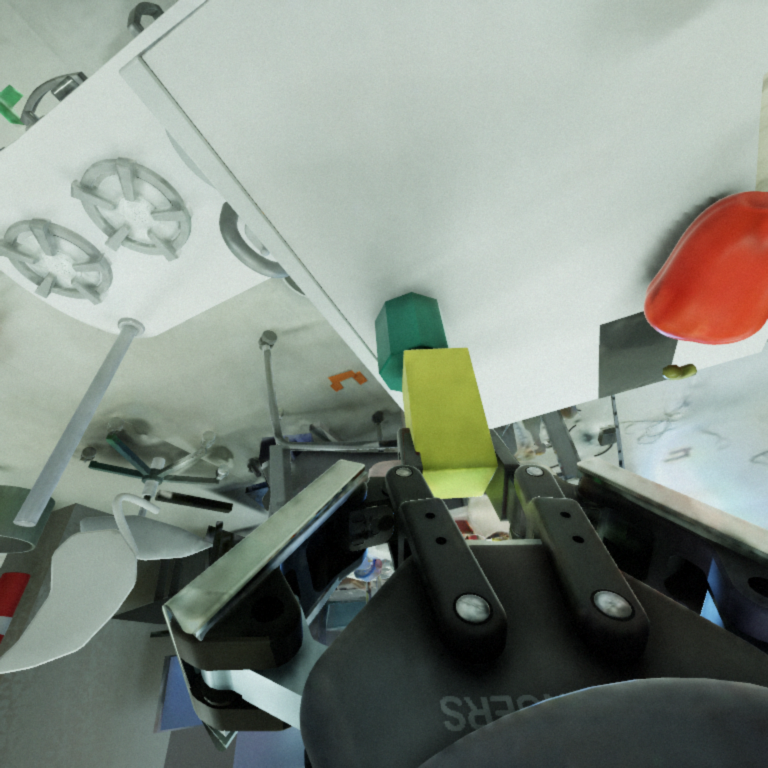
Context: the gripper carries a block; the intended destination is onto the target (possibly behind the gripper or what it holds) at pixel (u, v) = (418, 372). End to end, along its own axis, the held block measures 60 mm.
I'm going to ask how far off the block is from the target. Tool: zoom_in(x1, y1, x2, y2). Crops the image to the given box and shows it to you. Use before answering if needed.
zoom_in(280, 290, 530, 540)
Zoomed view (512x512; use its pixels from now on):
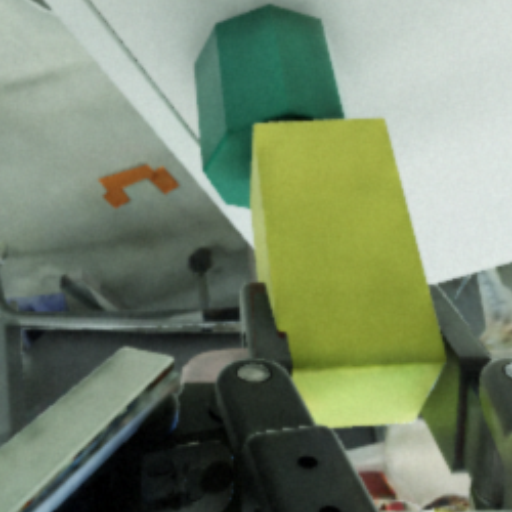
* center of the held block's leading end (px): [313, 161]
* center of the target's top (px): [282, 168]
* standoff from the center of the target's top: 4.1 mm
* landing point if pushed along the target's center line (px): [310, 148]
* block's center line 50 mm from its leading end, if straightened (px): [350, 352]
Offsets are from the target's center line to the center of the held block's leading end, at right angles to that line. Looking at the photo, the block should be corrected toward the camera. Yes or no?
No
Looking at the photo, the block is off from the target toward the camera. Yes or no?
Yes
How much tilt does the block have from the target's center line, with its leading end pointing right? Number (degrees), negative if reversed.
0.9
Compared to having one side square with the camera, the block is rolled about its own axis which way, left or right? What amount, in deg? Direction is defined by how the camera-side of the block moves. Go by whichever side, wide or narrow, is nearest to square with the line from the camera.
right, 11.6°
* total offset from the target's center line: 9.5 mm
